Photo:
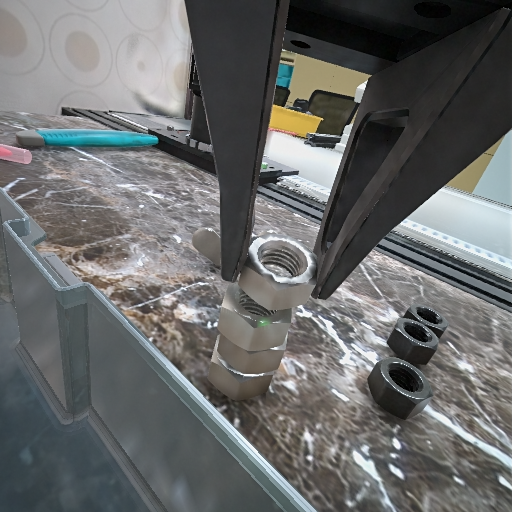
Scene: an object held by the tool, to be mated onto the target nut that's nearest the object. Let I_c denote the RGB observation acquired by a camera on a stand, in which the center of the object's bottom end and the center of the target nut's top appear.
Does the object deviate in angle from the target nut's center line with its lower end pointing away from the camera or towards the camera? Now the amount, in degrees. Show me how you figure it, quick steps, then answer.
If it were straight, the object would be seen about 58° from end-on
It's seen about 44° from end-on
Its rear end leans 58 - 44 = 14° towards the camera, so its lower end points away from the camera
Answer: 14° away
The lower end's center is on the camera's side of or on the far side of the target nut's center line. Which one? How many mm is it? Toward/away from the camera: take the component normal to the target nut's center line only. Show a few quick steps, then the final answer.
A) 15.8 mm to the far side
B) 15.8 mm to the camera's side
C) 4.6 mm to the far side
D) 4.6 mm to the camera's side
Lower end at (273, 282), target nut at (259, 299)
Gap along the axis ≈ 5.7 mm
Pushed straight on, it lands at (269, 294)
Its miss has a component of 7.5 px away from the camera
Scale that way ≈ 1.63 px/mm
Offset = 7.5 / 1.63 = 4.6 mm
Answer: C
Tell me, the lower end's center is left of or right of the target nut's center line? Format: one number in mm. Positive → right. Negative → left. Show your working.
Lower end at (273, 282), target nut at (259, 299)
Gap along the axis ≈ 5.7 mm
Pushed straight on, it lands at (269, 294)
Its miss has a component of 8.9 px right
Scale that way ≈ 2.84 px/mm
Offset = 8.9 / 2.84 = 3.1 mm
Answer: 3.1
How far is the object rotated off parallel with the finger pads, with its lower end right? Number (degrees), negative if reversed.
1
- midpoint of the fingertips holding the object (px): (276, 276)
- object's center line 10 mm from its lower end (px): (281, 262)
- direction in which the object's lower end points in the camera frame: [-0.21, 0.71, 0.68]
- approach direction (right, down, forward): [-0.22, 0.86, 0.47]
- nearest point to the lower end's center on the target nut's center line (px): (262, 286)
